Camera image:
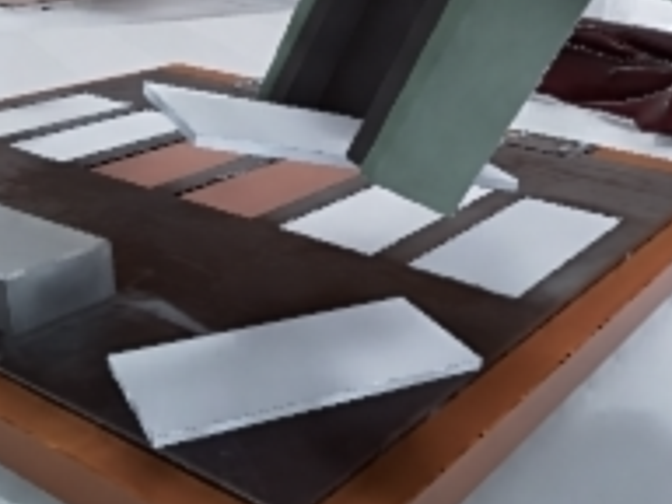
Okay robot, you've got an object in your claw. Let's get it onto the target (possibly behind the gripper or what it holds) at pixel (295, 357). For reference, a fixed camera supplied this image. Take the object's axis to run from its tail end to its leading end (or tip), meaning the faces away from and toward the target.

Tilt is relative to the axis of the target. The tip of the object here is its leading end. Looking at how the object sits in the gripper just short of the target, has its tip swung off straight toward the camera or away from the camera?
Its tip has swung 3° toward the camera.
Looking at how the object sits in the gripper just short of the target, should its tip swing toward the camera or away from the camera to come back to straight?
Its tip should swing 3° away from the camera.
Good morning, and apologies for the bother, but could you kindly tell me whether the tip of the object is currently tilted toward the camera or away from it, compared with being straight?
Toward
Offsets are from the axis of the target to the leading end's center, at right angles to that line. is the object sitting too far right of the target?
yes
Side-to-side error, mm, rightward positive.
8 mm
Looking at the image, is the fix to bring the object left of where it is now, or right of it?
The fix is to bring it left.
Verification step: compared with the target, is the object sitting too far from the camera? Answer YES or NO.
YES
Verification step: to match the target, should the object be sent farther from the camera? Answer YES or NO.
NO
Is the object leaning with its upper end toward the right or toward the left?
Its upper end is leaning toward the right.
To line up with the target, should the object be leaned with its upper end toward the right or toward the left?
Its upper end should be leaned toward the left.
